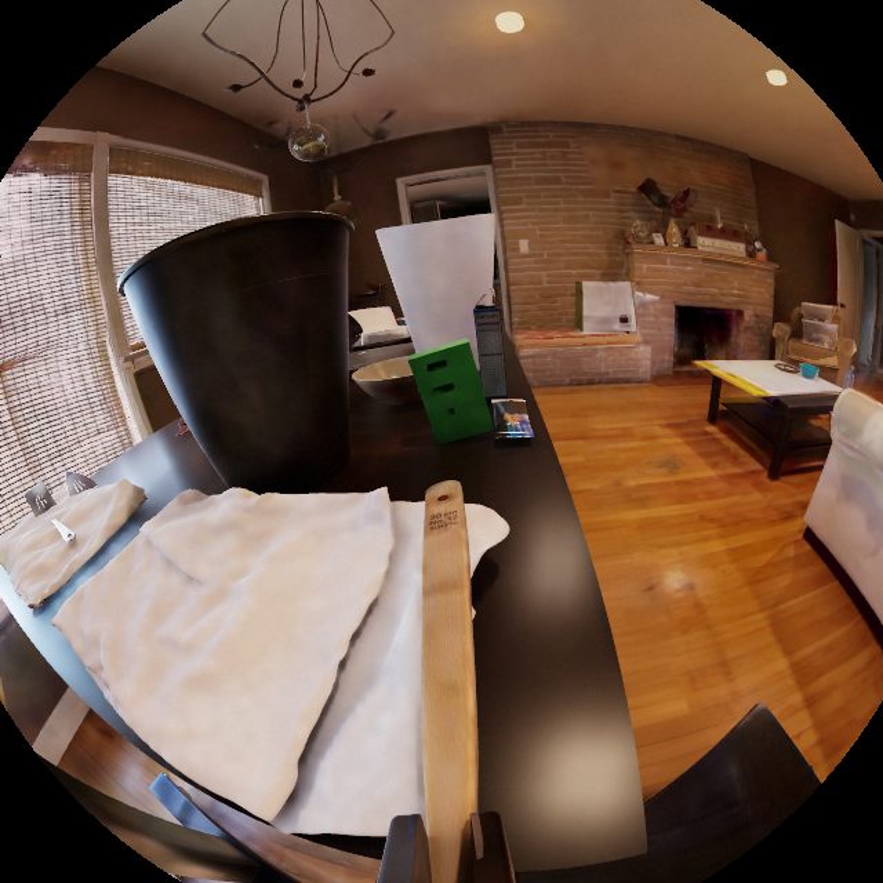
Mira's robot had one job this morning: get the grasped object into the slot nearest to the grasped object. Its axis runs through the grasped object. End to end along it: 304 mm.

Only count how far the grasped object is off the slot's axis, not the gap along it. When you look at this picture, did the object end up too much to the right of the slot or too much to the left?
left
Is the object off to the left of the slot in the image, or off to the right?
It's off to the left.
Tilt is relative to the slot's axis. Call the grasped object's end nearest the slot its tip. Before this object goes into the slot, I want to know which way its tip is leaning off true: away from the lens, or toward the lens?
Away from the lens
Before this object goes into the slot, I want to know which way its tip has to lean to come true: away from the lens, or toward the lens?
Toward the lens
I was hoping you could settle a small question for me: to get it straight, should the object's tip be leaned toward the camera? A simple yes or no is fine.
Yes
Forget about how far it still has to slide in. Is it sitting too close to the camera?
No
